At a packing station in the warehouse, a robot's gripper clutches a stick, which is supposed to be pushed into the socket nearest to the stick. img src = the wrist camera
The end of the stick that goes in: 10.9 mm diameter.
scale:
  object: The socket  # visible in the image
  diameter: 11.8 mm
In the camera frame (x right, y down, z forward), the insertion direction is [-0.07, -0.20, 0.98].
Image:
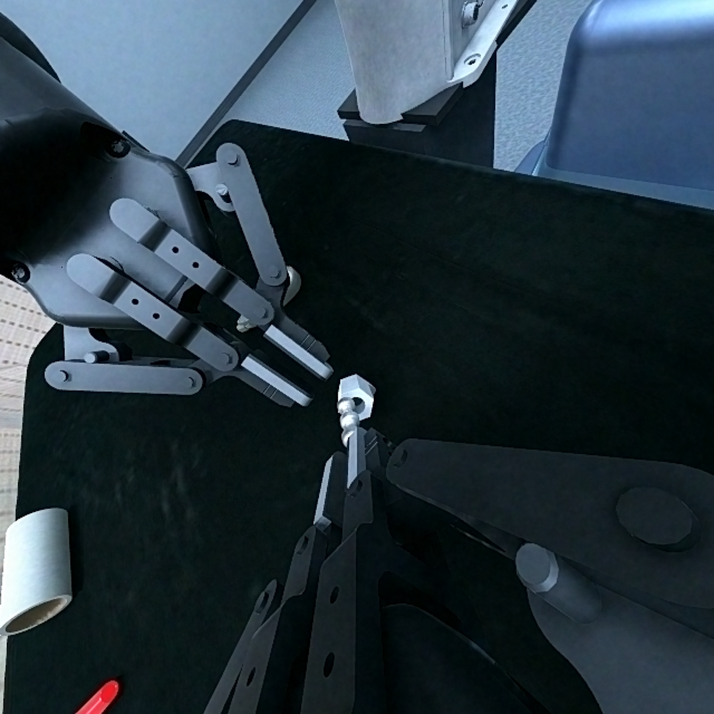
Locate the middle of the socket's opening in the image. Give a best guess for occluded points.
x=356, y=405
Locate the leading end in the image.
x=345, y=404
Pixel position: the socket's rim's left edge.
x=346, y=407
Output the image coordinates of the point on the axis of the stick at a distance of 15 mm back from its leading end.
x=349, y=417
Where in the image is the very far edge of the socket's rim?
x=357, y=414
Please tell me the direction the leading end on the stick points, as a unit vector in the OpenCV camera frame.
[-0.17, -0.35, 0.92]
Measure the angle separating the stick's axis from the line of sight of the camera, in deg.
32
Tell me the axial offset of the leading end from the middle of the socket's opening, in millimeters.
2
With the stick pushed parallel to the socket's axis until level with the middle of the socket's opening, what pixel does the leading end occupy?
x=345, y=403
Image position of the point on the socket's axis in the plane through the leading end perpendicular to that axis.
x=356, y=407
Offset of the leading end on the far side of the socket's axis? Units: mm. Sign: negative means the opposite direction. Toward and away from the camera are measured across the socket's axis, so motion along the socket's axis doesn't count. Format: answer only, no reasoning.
-3
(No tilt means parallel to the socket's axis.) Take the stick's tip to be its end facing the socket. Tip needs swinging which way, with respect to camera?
Away from the camera.
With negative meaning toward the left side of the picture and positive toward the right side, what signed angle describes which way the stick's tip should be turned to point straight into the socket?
+4°
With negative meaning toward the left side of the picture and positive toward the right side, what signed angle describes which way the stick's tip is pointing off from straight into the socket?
-4°
